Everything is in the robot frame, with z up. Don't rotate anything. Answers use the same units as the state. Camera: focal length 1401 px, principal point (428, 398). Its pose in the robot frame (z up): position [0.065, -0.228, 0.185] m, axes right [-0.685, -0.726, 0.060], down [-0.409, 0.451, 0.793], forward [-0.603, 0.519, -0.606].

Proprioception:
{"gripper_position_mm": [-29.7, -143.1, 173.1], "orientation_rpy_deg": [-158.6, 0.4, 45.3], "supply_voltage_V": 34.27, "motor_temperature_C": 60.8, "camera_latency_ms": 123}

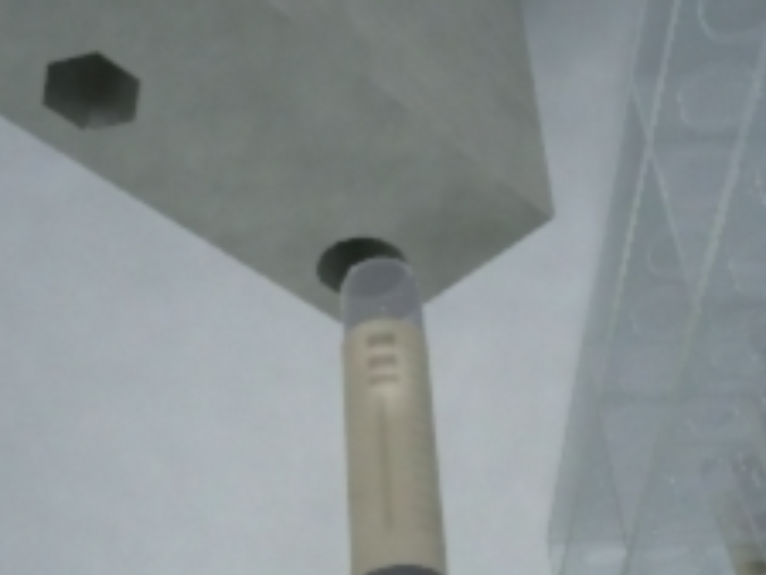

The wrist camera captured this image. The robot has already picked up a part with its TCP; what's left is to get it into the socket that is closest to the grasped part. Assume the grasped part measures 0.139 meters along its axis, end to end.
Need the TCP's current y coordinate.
-143.1
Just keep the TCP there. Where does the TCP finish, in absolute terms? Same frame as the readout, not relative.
[-29.7, -143.1, 173.1]
